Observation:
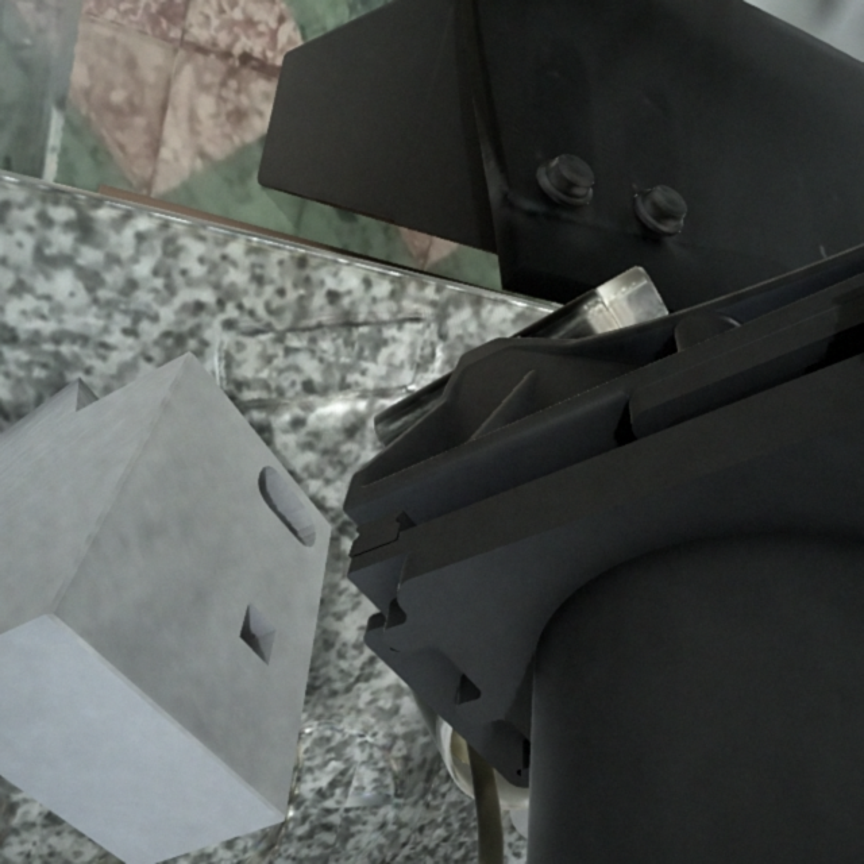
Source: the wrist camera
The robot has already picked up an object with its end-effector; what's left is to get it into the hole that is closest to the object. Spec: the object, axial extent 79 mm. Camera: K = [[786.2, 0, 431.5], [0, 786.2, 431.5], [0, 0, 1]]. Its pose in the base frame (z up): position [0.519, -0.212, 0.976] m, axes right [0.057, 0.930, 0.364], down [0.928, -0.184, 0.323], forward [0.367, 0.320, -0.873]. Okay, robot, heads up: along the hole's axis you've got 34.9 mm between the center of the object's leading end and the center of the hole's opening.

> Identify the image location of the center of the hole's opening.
[288, 507]
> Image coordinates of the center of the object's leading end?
[395, 451]
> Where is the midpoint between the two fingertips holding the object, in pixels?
[507, 383]
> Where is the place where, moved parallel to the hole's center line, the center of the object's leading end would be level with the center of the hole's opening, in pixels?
[289, 499]
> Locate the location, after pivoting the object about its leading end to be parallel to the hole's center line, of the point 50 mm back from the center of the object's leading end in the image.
[564, 374]
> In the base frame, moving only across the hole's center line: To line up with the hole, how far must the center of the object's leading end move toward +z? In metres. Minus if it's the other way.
+0.003
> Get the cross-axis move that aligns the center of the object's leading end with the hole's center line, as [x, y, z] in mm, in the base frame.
[0.9, -0.9, 2.6]
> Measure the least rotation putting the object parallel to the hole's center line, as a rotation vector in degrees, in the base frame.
[1, 2, -4]
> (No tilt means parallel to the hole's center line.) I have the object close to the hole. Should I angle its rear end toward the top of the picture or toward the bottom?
Bottom
